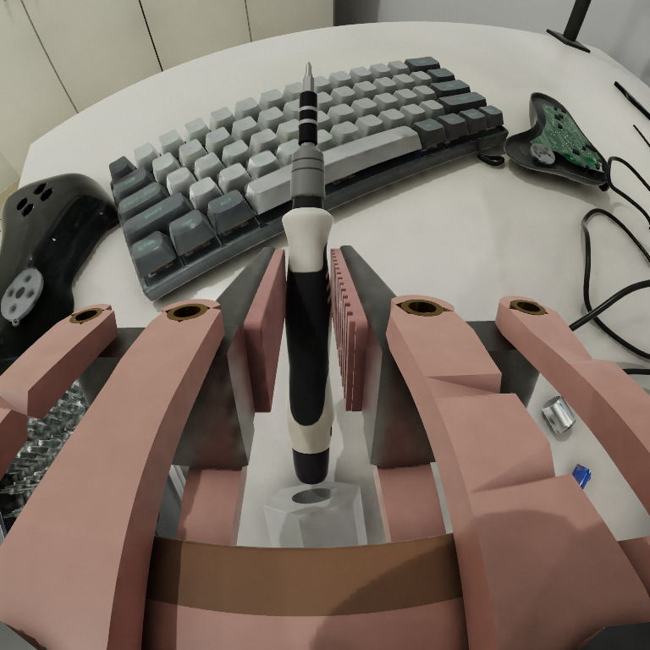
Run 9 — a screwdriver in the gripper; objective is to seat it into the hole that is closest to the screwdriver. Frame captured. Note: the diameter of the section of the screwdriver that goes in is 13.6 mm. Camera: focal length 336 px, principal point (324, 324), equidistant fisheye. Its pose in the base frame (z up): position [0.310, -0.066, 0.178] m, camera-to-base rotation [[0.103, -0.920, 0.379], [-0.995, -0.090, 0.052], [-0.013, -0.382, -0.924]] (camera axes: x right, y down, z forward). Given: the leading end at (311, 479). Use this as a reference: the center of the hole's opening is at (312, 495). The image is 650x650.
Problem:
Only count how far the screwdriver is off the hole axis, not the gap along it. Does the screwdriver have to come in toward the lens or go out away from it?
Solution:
in
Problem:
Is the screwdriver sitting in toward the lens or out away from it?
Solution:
out
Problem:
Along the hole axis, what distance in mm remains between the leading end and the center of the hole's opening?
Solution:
5.7 mm
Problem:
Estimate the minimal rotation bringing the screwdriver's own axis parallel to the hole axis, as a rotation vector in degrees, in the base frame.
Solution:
[-5, 15, 7]
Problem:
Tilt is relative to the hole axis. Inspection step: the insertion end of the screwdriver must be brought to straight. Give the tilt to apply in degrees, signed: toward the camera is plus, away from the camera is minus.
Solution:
16.0°
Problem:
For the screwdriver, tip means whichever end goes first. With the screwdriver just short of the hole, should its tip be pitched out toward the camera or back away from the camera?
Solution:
Out toward the camera
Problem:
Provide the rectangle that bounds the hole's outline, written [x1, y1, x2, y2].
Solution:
[291, 488, 334, 503]
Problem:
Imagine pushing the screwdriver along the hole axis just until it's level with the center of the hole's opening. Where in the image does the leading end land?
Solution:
(313, 493)
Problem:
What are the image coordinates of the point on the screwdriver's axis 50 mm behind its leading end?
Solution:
(308, 347)
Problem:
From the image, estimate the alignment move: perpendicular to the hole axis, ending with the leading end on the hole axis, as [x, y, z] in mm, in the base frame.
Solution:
[-0.5, 0.2, 1.9]
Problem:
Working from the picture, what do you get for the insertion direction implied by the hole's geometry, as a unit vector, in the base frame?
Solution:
[-0.94, -0.23, -0.23]
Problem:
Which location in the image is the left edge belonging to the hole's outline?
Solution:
(291, 498)
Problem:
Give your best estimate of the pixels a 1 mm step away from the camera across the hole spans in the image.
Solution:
0.9
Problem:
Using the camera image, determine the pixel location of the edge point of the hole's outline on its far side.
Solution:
(311, 489)
